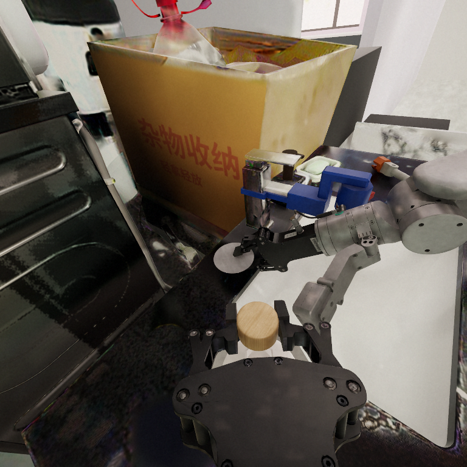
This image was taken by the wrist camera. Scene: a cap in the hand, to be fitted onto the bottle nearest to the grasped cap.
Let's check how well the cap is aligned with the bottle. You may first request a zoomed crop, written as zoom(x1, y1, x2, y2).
zoom(220, 300, 320, 400)
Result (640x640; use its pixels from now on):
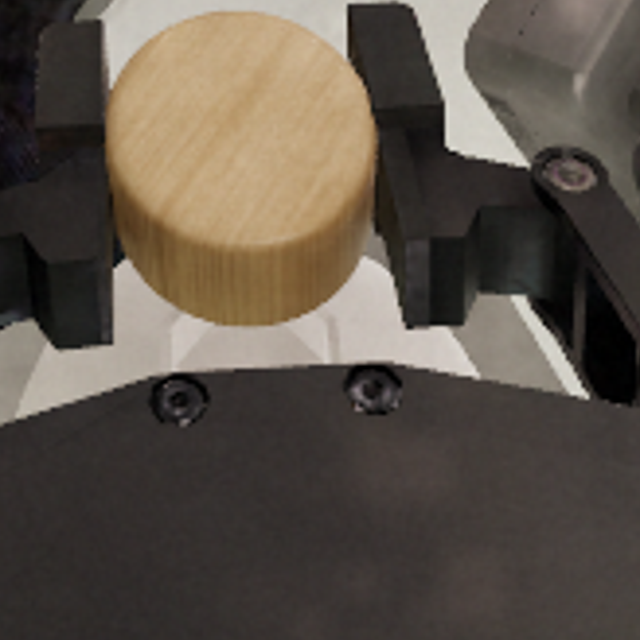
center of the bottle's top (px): (250, 360)
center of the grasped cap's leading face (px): (241, 199)
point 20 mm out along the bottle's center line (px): (247, 298)
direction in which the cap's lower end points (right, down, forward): [0.08, 0.80, 0.59]
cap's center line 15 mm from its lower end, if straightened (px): (238, 139)
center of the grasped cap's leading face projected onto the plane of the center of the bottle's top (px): (246, 302)
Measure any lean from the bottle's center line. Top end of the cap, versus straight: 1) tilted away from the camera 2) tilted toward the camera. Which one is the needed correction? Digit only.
2
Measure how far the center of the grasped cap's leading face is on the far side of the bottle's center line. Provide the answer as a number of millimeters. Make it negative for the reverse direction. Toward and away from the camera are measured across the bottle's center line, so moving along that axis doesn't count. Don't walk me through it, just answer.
7.0
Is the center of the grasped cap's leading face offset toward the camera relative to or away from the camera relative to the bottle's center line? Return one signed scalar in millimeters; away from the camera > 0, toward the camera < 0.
7.0
